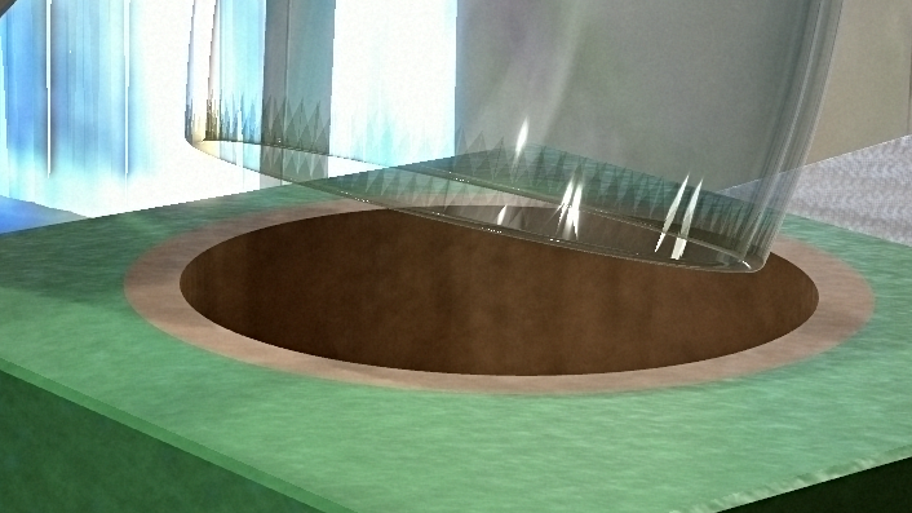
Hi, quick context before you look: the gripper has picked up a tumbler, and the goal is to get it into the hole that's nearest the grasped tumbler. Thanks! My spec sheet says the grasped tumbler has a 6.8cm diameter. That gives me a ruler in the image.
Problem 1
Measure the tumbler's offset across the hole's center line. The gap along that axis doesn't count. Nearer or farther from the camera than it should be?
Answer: nearer

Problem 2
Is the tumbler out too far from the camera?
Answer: No

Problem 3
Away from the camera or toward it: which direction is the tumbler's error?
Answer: Toward the camera.

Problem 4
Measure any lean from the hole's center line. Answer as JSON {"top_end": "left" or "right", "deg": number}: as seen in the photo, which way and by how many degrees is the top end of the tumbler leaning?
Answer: {"top_end": "right", "deg": 11}

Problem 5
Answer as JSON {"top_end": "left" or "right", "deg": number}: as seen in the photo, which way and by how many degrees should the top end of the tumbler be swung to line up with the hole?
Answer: {"top_end": "left", "deg": 11}

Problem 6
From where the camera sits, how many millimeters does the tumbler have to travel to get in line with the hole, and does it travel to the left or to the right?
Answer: 3.1 mm, to the right

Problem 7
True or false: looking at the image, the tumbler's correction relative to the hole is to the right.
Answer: True

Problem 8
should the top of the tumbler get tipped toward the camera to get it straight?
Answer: yes

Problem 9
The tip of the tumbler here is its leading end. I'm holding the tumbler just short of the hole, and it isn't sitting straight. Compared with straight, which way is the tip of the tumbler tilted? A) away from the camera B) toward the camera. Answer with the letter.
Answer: B

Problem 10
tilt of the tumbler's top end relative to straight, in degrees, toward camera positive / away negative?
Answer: -18°
